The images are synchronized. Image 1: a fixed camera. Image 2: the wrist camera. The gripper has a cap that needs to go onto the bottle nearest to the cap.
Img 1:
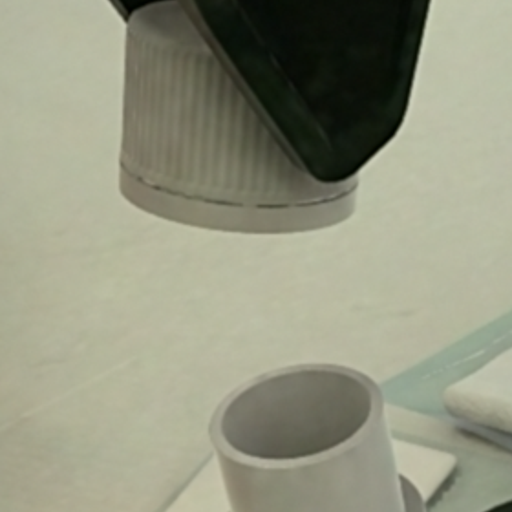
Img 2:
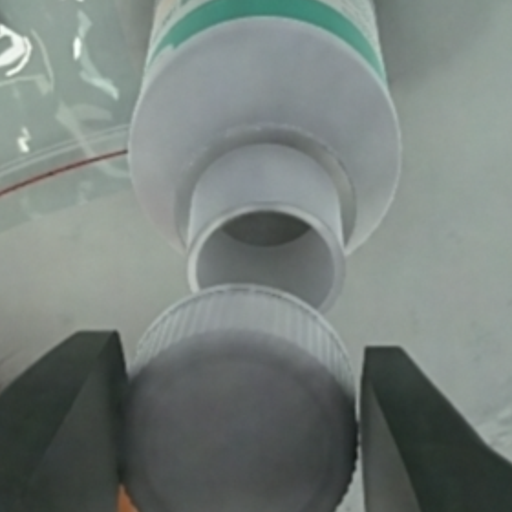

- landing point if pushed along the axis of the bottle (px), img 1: (287, 401)
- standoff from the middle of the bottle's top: 30.4 mm
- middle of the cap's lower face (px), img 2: (241, 393)
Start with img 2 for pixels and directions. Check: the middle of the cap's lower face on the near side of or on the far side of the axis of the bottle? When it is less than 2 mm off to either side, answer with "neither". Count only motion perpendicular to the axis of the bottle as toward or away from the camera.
neither
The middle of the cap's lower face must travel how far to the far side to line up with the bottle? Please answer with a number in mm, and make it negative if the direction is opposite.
0.3
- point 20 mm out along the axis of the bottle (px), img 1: (266, 280)
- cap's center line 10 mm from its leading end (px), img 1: (244, 112)
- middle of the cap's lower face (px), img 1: (239, 194)
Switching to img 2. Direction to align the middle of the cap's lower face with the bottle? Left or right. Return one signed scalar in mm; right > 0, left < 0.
3.0
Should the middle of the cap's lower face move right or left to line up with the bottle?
right
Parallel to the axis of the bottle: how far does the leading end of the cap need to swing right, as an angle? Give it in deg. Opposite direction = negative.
-1
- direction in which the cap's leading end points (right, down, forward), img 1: [-0.13, 0.88, 0.46]
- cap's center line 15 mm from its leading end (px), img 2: (236, 434)
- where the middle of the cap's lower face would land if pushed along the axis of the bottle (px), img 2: (244, 269)
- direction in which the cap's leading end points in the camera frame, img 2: [0.00, -0.29, 0.96]
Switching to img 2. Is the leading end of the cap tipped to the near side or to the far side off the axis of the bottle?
far side
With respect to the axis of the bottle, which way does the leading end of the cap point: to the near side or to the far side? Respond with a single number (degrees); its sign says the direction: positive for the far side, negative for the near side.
17
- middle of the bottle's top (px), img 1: (296, 412)
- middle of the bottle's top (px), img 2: (265, 272)
